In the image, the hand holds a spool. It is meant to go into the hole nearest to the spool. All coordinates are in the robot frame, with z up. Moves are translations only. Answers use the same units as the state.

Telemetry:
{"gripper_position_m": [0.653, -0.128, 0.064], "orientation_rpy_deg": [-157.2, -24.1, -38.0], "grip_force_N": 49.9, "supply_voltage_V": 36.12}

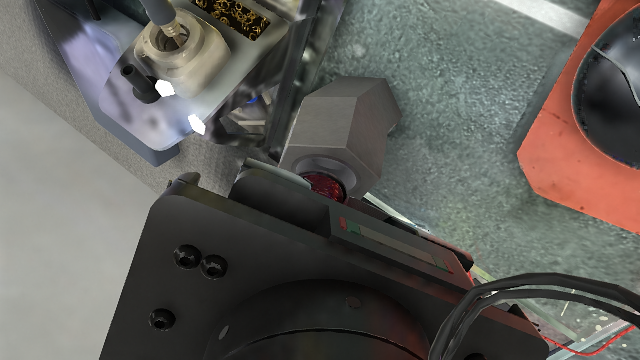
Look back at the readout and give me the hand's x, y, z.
[0.653, -0.128, 0.064]
